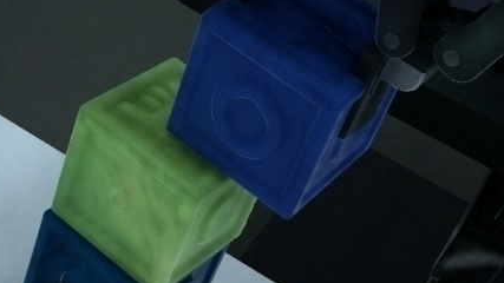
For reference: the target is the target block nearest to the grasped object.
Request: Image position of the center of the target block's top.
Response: [185, 119]
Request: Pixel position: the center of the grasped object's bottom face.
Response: [267, 140]
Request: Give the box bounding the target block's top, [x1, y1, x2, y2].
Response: [80, 52, 286, 196]
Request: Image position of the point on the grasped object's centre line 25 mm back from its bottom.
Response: [288, 88]
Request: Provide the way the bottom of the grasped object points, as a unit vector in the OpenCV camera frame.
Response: [-0.21, 0.69, 0.69]
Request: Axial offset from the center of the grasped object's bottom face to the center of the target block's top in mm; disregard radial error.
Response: 3.4 mm
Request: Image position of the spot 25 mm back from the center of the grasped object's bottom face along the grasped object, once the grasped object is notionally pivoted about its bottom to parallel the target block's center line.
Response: [291, 86]
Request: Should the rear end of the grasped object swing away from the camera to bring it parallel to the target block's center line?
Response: Yes
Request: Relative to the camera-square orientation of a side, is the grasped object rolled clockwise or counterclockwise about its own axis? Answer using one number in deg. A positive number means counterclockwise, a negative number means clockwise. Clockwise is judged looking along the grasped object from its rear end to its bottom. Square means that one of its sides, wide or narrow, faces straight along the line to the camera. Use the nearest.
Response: -21
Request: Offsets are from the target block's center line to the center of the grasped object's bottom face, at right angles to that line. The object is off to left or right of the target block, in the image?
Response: Right
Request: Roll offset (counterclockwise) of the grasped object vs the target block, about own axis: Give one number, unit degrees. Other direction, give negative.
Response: 1
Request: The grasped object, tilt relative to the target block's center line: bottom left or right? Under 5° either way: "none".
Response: none
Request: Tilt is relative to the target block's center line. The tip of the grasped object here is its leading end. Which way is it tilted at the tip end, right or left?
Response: right
